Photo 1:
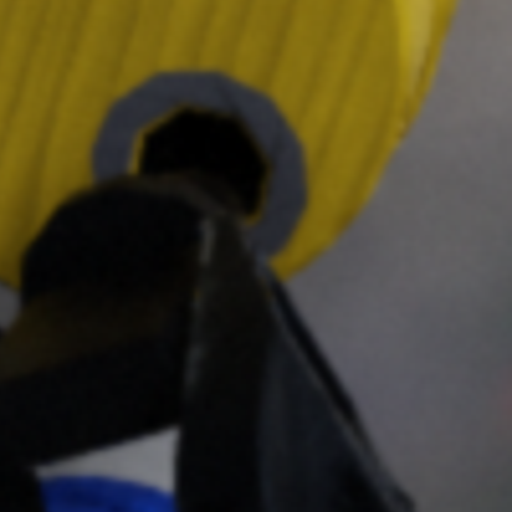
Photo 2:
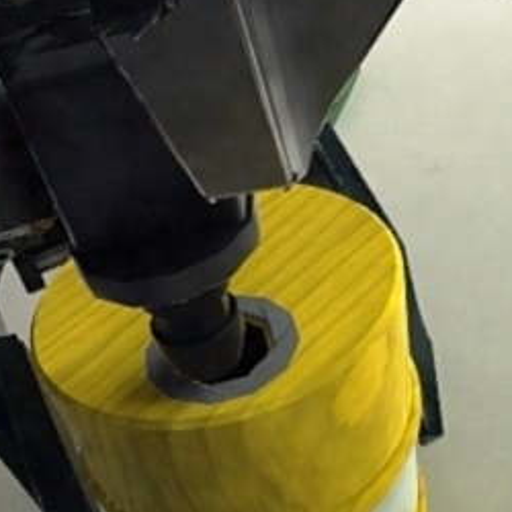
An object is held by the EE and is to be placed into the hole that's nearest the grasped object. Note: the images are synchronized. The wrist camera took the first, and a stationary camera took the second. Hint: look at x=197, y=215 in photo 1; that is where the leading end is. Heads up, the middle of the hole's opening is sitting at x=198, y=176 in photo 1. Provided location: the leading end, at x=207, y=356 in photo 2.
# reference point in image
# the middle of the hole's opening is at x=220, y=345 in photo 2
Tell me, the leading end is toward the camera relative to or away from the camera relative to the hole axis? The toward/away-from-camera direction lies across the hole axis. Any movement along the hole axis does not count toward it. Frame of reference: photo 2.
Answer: Toward
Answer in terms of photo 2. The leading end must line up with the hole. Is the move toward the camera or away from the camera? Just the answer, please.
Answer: Away
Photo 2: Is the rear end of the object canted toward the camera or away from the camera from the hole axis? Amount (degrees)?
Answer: Toward, 1°
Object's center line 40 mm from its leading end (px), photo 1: x=81, y=396
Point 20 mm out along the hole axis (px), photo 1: x=147, y=246
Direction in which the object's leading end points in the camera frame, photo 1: [0.31, -0.32, 0.90]
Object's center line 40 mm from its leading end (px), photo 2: x=112, y=79
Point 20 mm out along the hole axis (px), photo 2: x=184, y=228
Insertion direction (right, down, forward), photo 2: [0.24, 0.72, 0.65]
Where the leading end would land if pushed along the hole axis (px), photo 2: x=210, y=363
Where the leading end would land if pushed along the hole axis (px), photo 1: x=200, y=211
